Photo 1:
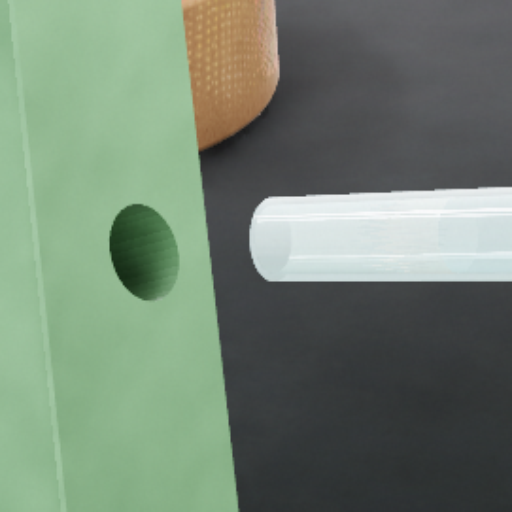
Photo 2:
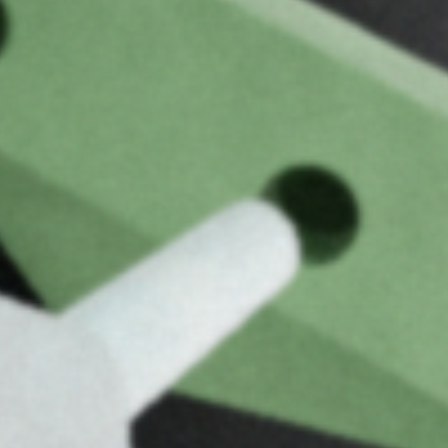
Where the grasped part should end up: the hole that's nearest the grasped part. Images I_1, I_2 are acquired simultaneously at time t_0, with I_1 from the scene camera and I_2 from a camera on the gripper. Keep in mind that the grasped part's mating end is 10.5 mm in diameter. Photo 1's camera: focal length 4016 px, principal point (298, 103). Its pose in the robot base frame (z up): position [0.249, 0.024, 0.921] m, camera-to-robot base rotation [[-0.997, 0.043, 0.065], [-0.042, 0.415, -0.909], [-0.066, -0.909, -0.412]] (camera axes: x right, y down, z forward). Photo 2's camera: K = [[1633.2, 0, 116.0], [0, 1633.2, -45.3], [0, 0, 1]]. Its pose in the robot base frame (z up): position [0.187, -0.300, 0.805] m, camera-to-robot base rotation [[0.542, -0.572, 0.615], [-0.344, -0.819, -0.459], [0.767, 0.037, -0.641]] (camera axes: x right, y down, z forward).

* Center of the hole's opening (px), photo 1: (144, 252)
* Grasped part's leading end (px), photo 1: (273, 239)
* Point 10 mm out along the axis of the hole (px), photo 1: (202, 236)
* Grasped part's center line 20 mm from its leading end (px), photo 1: (414, 236)
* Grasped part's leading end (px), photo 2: (255, 246)
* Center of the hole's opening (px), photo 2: (307, 215)
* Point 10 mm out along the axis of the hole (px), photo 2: (294, 236)
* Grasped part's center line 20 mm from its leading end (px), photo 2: (172, 307)
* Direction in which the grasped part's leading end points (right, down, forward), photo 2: [0.47, -0.14, 0.87]
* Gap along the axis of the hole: 22.2 mm
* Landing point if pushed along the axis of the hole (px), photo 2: (289, 198)
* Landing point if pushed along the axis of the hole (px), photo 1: (142, 274)

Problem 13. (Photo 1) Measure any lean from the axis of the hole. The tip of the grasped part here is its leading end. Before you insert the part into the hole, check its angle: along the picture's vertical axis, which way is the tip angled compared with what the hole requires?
Up

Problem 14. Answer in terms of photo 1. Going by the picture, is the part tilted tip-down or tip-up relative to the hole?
tip-up

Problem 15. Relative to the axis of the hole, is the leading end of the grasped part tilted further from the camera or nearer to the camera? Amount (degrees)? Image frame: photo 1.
6.3 degrees nearer

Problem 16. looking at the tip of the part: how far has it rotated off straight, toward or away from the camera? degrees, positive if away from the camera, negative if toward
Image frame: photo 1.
-6.3°

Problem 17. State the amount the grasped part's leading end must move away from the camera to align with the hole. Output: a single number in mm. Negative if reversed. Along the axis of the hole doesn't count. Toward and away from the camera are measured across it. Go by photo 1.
1.4

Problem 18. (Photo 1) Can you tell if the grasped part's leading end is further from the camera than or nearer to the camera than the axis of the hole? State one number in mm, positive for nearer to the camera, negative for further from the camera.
1.4

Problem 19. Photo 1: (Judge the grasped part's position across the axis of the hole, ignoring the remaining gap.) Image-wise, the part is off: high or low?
Low

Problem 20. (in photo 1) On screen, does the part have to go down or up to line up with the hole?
Up

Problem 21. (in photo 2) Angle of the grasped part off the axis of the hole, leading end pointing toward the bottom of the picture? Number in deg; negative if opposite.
-3.5
